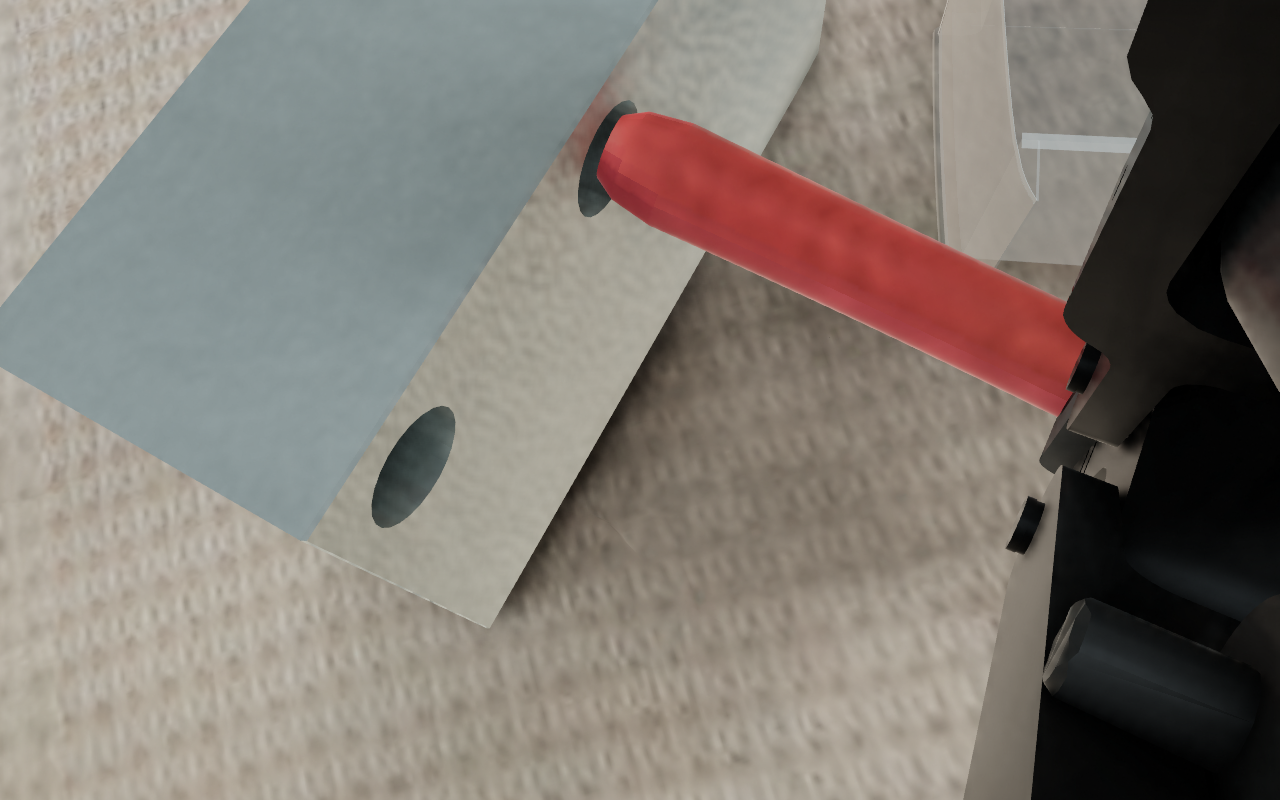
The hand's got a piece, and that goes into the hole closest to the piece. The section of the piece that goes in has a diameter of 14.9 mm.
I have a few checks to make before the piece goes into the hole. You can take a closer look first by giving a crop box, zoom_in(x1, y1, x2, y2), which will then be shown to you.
zoom_in(330, 0, 870, 540)
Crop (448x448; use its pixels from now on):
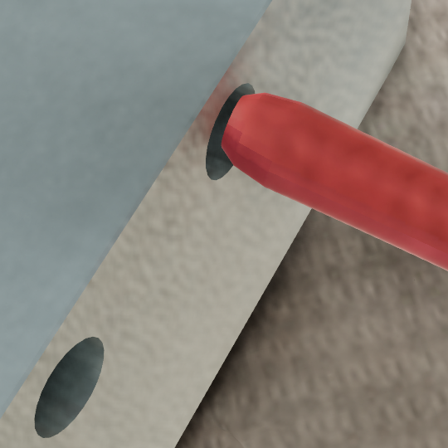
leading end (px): x=232, y=121
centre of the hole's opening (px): x=231, y=132
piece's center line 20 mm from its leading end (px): x=341, y=174
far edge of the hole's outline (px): x=247, y=139
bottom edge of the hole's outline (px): x=213, y=180
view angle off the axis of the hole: 69 degrees
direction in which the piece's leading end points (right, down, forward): [-0.89, -0.45, 0.03]
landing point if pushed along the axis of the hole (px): x=223, y=117
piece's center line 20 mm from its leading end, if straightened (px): x=342, y=166
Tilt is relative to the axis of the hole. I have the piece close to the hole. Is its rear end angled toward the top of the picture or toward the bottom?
Bottom
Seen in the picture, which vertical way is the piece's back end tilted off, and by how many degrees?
Down, 3°
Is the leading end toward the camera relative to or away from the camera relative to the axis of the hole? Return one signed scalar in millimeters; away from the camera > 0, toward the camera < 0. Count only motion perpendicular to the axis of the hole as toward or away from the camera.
-6.1
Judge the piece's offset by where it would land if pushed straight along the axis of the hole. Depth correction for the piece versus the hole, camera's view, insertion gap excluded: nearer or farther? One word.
farther
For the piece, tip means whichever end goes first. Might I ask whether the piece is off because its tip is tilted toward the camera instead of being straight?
Yes
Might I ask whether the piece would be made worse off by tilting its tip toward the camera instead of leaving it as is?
Yes
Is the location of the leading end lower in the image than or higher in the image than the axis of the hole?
higher
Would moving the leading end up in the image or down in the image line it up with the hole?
down
